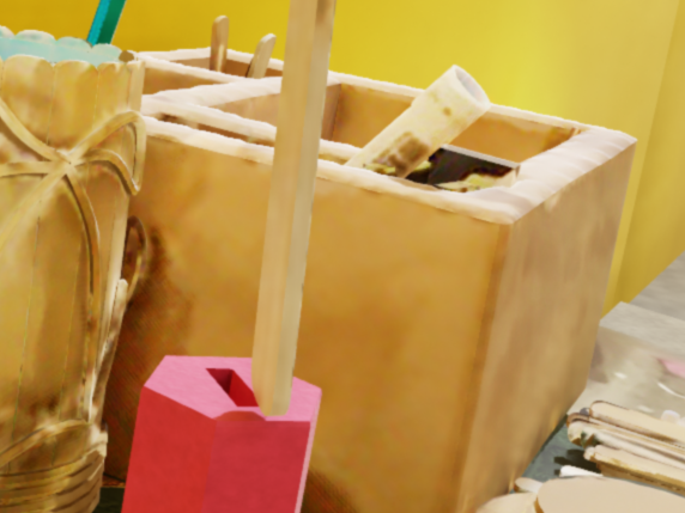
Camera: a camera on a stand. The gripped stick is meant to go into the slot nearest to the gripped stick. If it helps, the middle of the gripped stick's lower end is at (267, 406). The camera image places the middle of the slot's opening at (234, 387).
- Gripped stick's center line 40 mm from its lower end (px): (307, 52)
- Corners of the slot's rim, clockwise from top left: (205, 368), (232, 368), (266, 407), (237, 406)
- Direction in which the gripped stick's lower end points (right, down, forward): [-0.11, 0.96, 0.25]
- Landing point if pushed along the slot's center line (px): (265, 421)
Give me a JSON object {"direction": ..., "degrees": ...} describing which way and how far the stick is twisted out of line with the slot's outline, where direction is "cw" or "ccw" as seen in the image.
{"direction": "cw", "degrees": 7}
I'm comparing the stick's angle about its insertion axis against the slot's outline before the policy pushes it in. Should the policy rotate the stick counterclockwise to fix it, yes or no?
Yes.
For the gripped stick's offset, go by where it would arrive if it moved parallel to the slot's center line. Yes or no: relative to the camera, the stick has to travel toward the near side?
No
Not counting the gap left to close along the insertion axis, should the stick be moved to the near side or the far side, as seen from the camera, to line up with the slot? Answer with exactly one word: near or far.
far
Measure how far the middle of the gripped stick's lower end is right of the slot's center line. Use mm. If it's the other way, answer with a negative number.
4
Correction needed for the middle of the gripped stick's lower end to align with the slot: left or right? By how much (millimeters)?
Left, 4 mm
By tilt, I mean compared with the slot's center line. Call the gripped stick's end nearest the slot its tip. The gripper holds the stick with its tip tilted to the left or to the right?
The tip is tilted to the right.
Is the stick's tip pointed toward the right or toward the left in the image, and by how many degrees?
Toward the right, 4°
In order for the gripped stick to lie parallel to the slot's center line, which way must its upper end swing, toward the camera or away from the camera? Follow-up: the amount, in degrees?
Away, 5 degrees
